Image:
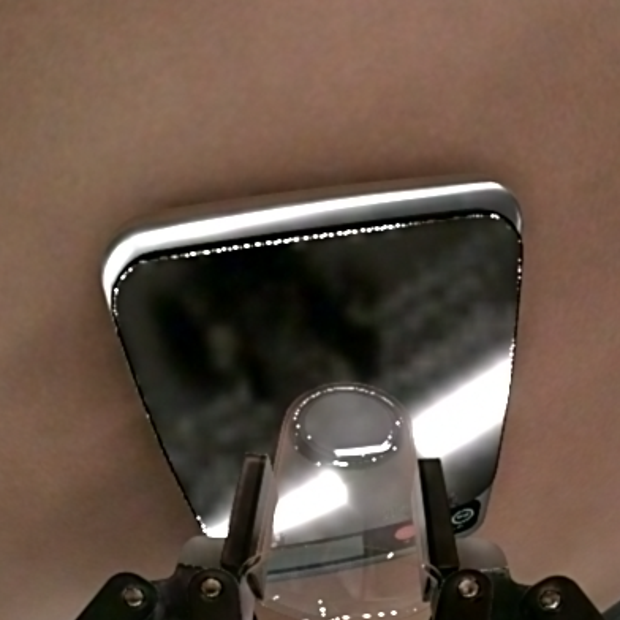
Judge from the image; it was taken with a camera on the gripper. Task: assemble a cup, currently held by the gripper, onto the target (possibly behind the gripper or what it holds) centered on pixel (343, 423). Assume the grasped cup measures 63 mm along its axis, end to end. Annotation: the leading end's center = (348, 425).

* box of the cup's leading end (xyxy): [288, 379, 407, 462]
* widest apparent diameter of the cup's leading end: 120 px
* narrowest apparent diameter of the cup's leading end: 83 px
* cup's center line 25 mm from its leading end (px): (345, 482)
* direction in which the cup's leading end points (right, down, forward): [0.01, -0.40, 0.92]
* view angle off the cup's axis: 45°
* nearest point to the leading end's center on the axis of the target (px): (348, 440)
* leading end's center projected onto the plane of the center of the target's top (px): (343, 409)
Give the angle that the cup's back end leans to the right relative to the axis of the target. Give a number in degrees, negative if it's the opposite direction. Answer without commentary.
-14
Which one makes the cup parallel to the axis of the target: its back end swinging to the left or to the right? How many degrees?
right, 14°
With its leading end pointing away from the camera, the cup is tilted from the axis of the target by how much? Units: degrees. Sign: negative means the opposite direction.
-1
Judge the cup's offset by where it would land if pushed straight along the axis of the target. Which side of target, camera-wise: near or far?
Near.
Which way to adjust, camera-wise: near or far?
Far.
